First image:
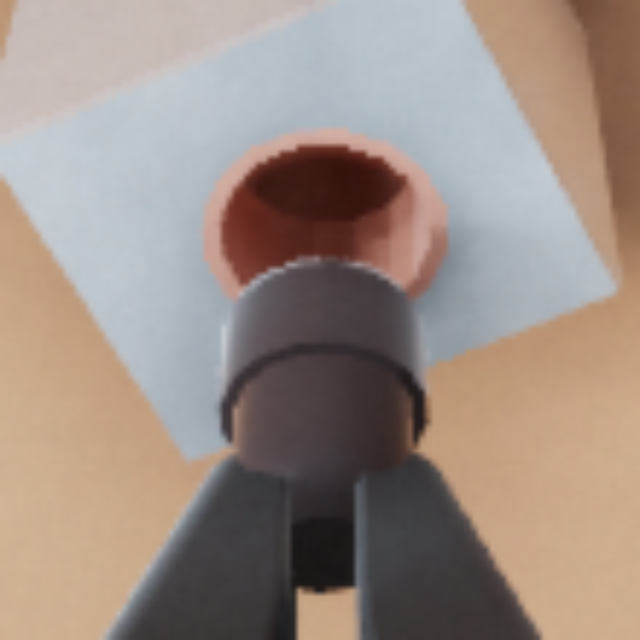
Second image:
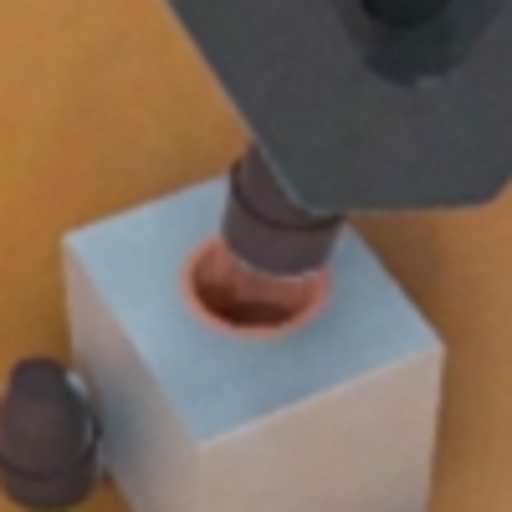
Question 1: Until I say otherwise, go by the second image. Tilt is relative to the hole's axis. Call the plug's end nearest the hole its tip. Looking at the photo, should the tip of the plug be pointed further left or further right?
It should be pointed further right.

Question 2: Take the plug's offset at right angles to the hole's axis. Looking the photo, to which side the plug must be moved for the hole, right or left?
Left

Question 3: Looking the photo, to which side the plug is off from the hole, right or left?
Right
